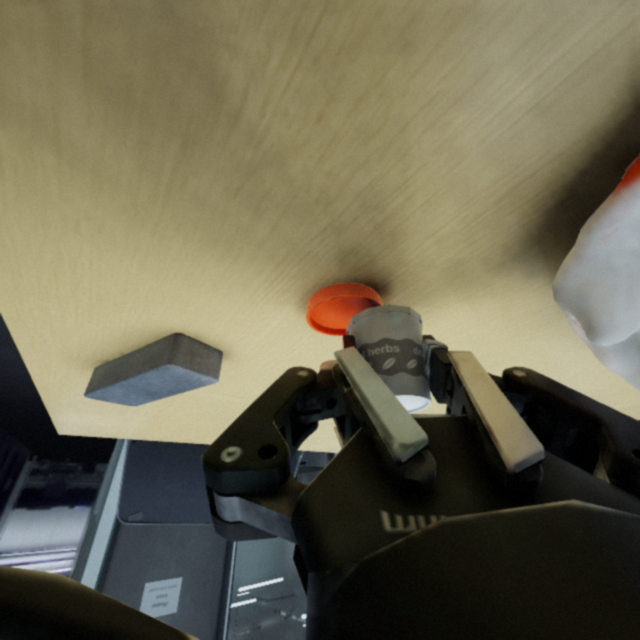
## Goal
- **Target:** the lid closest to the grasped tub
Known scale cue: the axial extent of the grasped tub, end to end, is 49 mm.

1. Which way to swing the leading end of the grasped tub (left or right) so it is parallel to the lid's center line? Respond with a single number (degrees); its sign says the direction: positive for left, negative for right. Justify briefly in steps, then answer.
Leading end at (383, 326)
30 mm back along its center line: (390, 371)
If it were straight, that would be at (390, 372)
The difference has a component of 0.6 px left
At about 1.83 px/mm, that's 0.6 / 1.83 = 0.3 mm
Its rear end leans asin(0.3 / 30) = 1° that way, so its leading end points right
=> 1
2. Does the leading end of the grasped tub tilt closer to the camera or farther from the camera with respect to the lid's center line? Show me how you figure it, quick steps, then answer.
If it were straight, the grasped tub would be seen about 61° from end-on
It's seen about 59° from end-on
Its rear end leans 61 - 59 = 2° closer to the camera, so its leading end points farther from the camera
=> Farther
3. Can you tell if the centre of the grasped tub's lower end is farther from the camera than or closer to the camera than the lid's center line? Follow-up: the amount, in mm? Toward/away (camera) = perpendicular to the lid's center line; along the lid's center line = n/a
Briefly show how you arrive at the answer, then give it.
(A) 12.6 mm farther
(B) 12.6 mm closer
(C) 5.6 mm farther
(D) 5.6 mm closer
Leading end at (383, 326), lid at (344, 318)
Gap along the axis ≈ 12.2 mm
Pushed straight in, it lands at (380, 309)
Its miss has a component of 4.5 px closer to the camera
Scale that way ≈ 0.81 px/mm
Offset = 4.5 / 0.81 = 5.6 mm
=> D
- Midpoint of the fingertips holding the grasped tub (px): (385, 349)
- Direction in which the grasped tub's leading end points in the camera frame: [0.00, -0.84, 0.54]
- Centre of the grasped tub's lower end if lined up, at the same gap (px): (346, 334)
